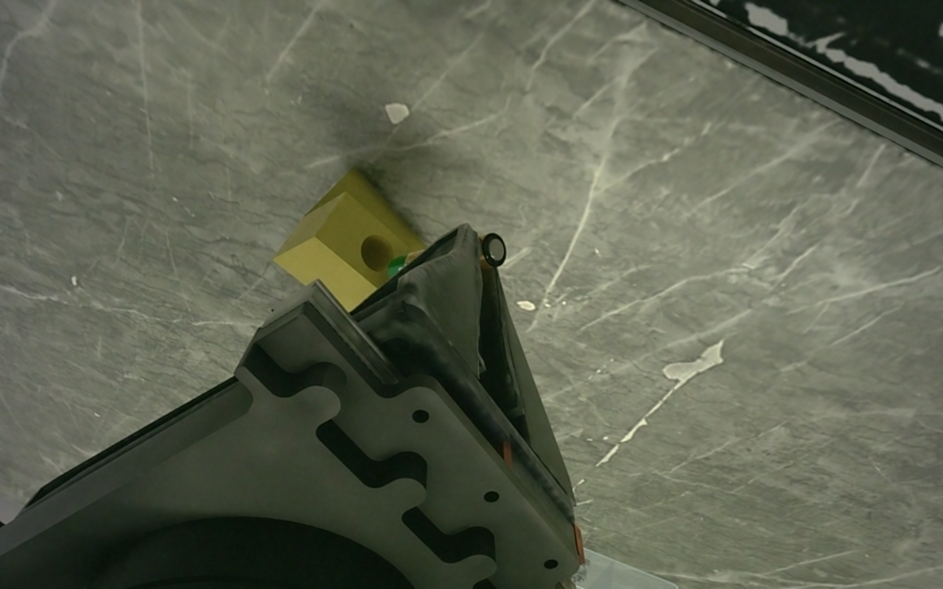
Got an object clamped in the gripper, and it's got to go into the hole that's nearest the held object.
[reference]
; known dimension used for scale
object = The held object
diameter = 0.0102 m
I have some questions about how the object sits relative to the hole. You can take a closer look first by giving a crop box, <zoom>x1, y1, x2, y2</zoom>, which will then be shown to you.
<zoom>280, 210, 440, 370</zoom>
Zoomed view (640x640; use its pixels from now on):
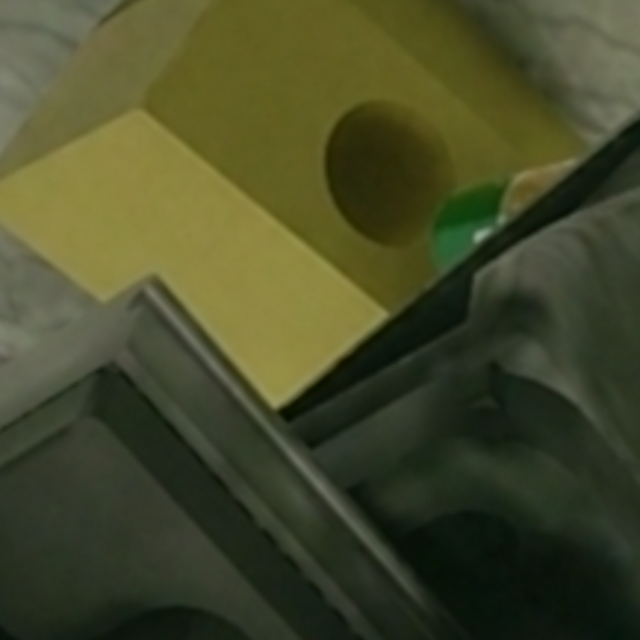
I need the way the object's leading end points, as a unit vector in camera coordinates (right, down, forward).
[-0.74, 0.12, 0.66]
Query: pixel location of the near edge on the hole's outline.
(330, 195)
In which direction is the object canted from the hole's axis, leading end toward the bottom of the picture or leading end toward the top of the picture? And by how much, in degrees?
up, 5°
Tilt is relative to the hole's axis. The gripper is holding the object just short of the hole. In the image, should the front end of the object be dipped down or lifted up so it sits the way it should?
down
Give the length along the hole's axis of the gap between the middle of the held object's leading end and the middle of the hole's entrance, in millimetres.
7.7 mm
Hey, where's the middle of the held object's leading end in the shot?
(466, 248)
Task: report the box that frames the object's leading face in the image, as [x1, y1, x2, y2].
[420, 190, 510, 307]
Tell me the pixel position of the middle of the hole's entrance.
(391, 173)
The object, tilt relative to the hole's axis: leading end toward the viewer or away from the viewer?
toward
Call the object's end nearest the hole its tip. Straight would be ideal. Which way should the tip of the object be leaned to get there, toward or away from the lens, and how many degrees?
Away from the lens, 7°
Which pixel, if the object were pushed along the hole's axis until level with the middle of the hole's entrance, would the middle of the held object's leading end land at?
(418, 265)
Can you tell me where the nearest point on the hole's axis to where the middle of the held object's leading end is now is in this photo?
(438, 154)
